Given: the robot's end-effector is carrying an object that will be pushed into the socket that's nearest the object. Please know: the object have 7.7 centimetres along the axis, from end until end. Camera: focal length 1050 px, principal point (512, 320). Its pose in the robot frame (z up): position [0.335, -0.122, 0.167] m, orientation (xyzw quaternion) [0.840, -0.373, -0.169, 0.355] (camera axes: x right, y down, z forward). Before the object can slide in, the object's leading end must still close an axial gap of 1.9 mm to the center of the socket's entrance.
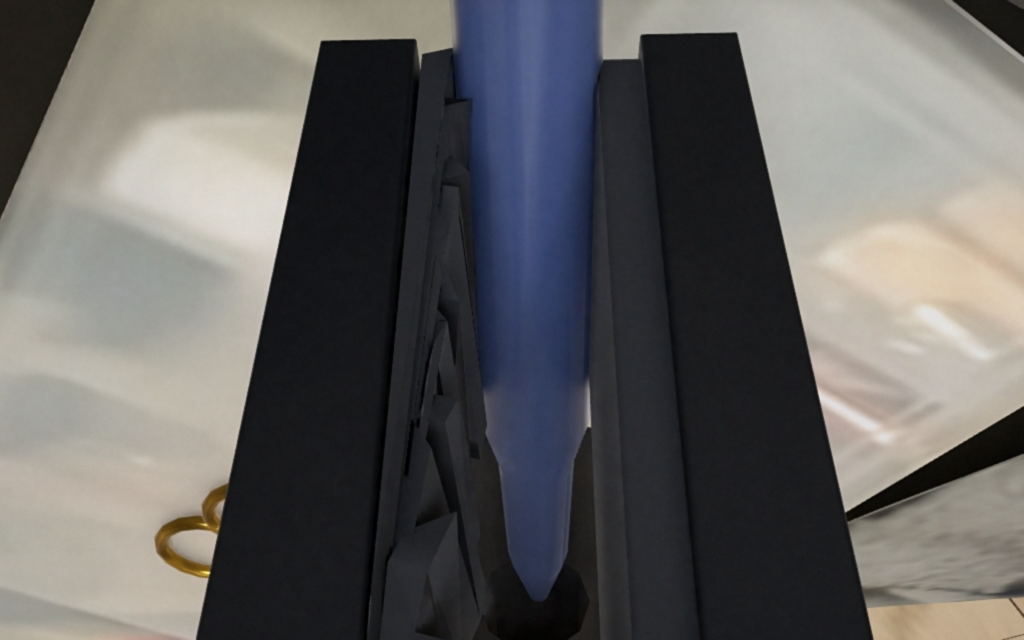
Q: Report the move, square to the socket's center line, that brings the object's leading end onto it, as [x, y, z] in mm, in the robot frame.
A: [-0.3, 0.3, -0.2]
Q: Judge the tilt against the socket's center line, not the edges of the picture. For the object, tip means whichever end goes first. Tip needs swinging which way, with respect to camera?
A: Away from the camera.
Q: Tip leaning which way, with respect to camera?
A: Toward the camera.
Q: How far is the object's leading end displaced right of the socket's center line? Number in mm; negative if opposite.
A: 0.5
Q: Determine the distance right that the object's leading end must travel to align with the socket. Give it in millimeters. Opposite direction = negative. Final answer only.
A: -0.5
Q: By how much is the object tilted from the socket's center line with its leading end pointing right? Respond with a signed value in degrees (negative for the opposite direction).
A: -1
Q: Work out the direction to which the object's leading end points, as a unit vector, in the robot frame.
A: [-0.72, -0.68, 0.09]
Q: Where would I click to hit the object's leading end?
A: (538, 593)
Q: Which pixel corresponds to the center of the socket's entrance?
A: (534, 601)
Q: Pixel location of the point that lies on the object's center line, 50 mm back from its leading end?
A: (531, 204)
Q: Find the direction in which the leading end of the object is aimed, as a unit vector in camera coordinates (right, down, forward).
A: [0.03, 0.75, 0.66]
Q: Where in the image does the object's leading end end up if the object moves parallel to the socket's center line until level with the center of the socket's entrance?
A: (539, 602)
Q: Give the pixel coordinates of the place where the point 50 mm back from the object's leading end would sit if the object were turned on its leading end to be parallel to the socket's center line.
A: (523, 241)
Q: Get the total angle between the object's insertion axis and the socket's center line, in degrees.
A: 5 deg
